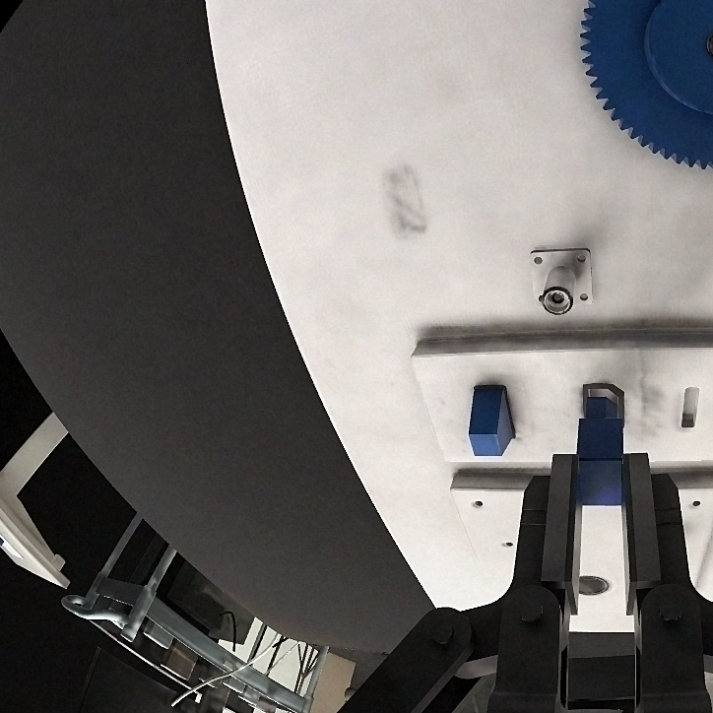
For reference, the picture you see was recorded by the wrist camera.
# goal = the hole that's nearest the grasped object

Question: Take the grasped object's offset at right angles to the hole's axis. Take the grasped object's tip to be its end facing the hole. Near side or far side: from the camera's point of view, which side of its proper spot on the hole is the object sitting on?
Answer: Near side
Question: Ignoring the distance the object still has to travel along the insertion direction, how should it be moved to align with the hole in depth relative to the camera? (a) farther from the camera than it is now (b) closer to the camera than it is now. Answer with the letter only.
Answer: a
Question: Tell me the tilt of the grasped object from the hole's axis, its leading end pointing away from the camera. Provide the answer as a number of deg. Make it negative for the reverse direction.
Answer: -4
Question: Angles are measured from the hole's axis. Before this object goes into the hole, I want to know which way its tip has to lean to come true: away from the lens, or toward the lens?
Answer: Away from the lens
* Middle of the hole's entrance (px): (603, 410)
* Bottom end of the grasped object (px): (602, 418)
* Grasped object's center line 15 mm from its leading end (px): (601, 454)
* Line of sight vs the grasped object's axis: 44 deg
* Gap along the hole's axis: 9.9 mm
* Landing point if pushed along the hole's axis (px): (603, 397)
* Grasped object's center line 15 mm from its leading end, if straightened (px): (602, 452)
